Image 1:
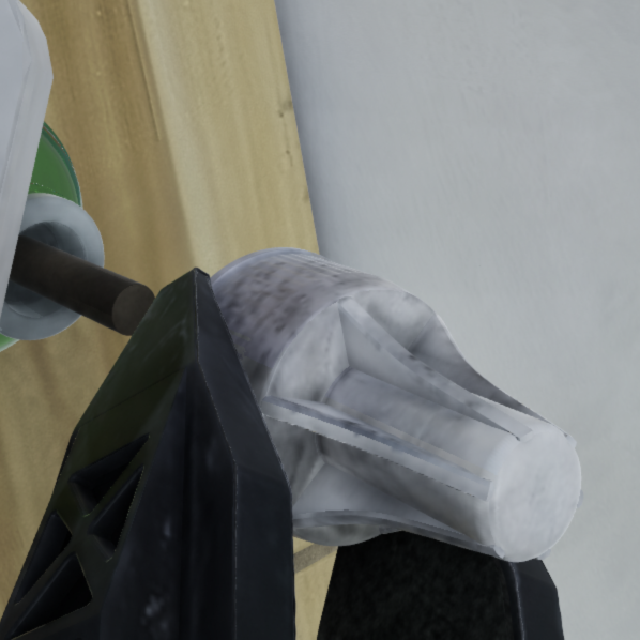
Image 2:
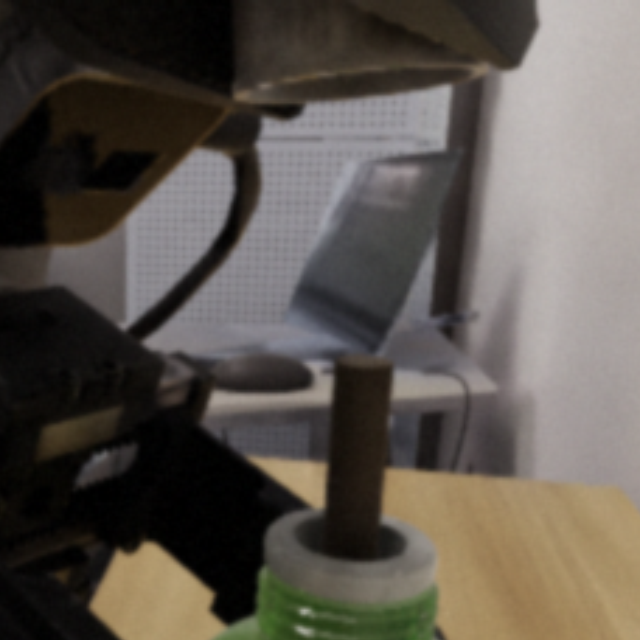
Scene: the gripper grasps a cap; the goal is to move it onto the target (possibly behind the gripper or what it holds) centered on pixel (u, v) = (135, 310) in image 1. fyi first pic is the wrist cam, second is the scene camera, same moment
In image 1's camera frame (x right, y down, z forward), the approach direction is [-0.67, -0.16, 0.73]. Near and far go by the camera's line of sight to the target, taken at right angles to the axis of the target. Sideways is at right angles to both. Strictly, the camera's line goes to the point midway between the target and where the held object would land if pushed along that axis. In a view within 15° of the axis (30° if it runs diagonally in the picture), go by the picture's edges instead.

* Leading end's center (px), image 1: [268, 373]
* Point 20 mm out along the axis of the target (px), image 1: [230, 355]
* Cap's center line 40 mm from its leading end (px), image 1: [532, 494]
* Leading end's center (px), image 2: [356, 86]
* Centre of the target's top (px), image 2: [363, 360]
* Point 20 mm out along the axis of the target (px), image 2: [377, 191]
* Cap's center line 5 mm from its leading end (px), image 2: [355, 40]
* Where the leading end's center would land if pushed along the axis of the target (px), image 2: [336, 353]
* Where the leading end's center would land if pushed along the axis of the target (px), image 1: [110, 299]
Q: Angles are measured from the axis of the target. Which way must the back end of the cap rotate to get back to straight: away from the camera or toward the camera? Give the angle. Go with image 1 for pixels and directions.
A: Away from the camera, 7°
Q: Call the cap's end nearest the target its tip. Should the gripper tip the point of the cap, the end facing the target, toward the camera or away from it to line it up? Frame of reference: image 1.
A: Toward the camera
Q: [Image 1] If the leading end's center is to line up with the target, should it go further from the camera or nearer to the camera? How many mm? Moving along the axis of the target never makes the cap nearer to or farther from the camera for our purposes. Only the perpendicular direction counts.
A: Further, 4.4 mm
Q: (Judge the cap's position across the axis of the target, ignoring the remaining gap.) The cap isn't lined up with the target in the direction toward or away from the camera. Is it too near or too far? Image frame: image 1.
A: Too near
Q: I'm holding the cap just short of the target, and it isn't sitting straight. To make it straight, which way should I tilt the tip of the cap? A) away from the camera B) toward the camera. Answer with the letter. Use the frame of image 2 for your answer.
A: A
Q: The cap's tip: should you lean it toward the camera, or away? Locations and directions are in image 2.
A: away
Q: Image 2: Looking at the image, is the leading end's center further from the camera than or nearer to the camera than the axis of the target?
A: Further
